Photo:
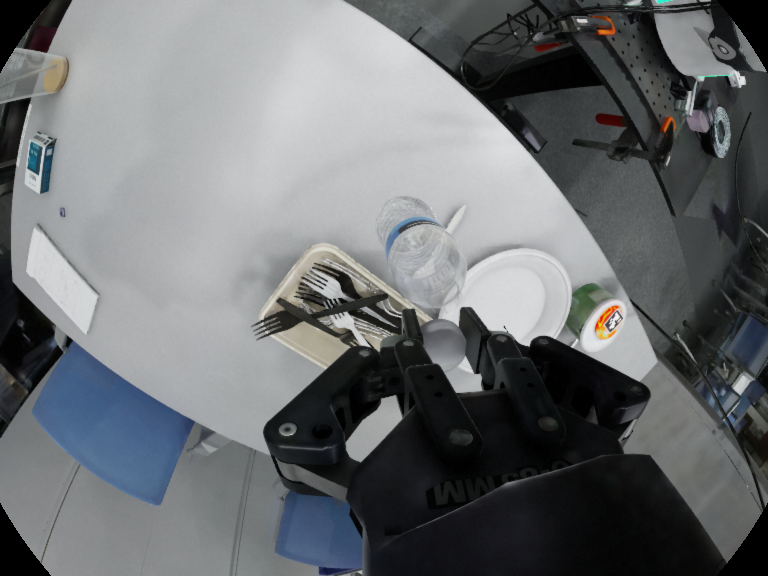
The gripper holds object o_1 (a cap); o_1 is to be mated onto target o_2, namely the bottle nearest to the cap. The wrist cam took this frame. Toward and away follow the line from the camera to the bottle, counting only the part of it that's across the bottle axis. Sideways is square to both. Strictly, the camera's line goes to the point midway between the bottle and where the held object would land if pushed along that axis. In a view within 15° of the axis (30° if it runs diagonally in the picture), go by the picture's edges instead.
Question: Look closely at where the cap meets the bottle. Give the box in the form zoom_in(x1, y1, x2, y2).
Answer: zoom_in(380, 290, 500, 410)
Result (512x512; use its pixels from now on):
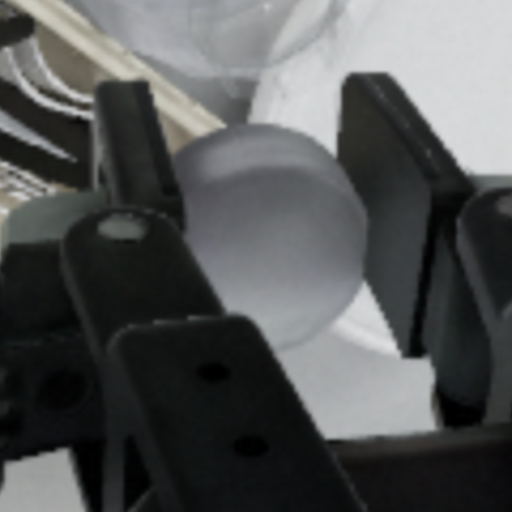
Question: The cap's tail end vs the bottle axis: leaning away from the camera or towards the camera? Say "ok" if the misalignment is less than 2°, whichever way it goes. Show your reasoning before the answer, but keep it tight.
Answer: Leading end at [243, 218]
10 mm back along its center line: [258, 258]
If it were straight, that would be at [260, 266]
The difference has a component of 7.3 px towards the camera
At about 5.76 px/mm, that's 7.3 / 5.76 = 1.3 mm
Its tail end leans asin(1.3 / 10) = 7° that way, so its leading end points away from the camera
Answer: Towards
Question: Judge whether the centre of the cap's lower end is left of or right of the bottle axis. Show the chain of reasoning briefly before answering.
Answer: Leading end at [243, 218], bottle at [278, 40]
Gap along the axis ≈ 35.8 mm
Pushed straight on, it lands at [189, 78]
Its miss has a component of 96.6 px left
Scale that way ≈ 6.43 px/mm
Offset = 96.6 / 6.43 = 15.0 mm
Answer: Left
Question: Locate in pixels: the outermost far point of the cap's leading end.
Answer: [280, 298]
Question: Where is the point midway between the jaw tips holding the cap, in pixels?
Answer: [241, 143]
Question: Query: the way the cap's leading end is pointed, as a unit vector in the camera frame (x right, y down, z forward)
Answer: [-0.05, -0.36, 0.93]
